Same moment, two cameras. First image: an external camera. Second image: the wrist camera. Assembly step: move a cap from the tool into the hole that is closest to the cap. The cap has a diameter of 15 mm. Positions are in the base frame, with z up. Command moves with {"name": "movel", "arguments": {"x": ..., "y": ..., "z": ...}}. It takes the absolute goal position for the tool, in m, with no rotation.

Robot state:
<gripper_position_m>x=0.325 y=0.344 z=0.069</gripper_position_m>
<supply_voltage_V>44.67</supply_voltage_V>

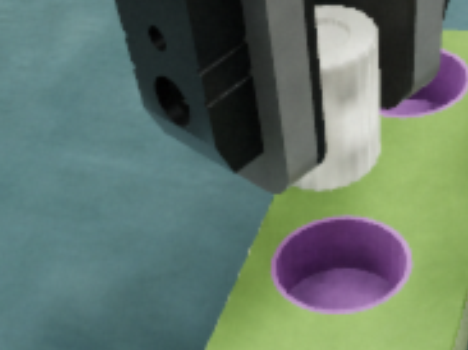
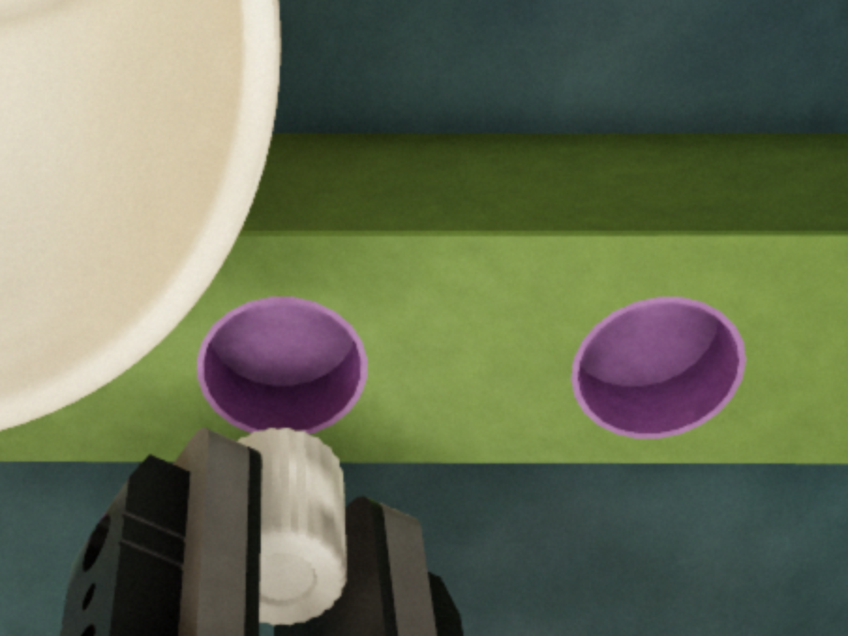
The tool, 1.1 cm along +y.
{"name": "movel", "arguments": {"x": 0.325, "y": 0.355, "z": 0.069}}
